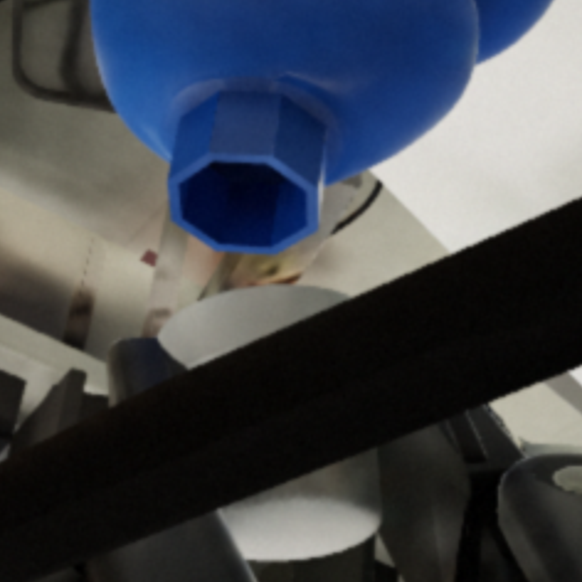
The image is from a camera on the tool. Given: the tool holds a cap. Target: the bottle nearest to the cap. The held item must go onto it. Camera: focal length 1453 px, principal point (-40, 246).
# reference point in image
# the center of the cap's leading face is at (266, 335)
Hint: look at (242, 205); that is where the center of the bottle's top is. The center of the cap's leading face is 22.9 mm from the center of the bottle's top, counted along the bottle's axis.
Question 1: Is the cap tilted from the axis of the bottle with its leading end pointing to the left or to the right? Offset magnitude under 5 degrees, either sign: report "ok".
Left

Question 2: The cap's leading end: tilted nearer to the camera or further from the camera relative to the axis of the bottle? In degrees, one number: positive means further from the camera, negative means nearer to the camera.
-8.5

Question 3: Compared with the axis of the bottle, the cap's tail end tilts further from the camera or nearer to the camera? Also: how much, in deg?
Further, 8.5 degrees

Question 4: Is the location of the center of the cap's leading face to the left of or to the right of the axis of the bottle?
Right

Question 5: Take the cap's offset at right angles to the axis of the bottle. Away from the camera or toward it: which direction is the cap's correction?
Away from the camera.

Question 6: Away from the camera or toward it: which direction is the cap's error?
Toward the camera.
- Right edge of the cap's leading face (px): (379, 329)
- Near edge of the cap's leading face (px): (280, 279)
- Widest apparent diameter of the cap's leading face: 223 px
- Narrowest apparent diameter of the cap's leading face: 101 px
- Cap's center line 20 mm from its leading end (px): (288, 501)
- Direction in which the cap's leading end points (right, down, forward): [-0.01, -0.86, 0.52]
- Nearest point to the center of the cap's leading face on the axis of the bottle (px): (219, 351)
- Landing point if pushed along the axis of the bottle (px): (287, 187)
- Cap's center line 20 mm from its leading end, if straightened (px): (245, 486)
